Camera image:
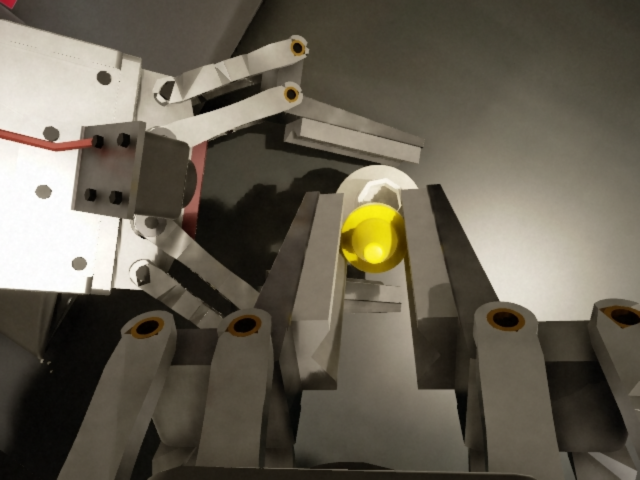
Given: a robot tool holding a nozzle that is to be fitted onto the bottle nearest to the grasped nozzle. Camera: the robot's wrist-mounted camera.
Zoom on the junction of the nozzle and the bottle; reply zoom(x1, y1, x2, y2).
zoom(290, 120, 510, 340)
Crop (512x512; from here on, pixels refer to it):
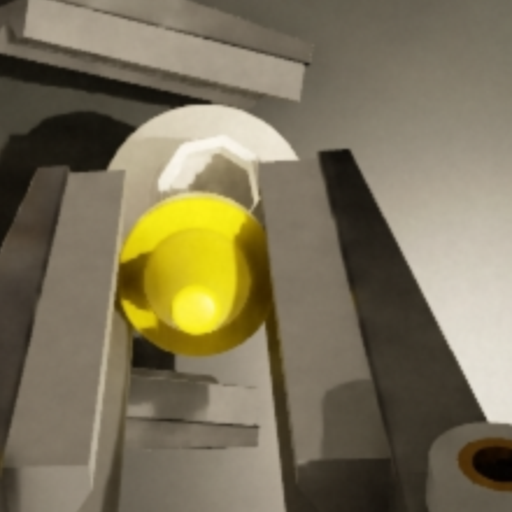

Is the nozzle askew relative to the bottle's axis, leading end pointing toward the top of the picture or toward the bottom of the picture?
Up

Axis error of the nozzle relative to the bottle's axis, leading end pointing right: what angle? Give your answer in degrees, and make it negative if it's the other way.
+2

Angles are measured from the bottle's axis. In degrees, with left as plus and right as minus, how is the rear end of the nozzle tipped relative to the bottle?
+2°

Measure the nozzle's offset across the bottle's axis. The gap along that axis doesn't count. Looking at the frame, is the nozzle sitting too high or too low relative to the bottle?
Too low

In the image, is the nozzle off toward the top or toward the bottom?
Bottom

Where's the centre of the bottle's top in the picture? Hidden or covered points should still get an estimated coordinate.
(213, 190)

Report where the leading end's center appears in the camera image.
(197, 266)

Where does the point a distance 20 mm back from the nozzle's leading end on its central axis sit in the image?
(196, 289)

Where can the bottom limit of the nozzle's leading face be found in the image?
(197, 339)

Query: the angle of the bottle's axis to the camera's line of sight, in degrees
5

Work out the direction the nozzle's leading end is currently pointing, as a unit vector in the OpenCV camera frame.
[0.12, -0.15, 0.98]

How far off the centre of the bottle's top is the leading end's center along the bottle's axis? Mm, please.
Unclear from nearly end-on: about 0 to 11 mm. A look from the side would settle it.

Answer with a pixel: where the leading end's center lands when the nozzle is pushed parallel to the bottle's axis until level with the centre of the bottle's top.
(196, 266)

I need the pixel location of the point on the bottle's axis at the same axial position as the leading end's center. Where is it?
(215, 187)
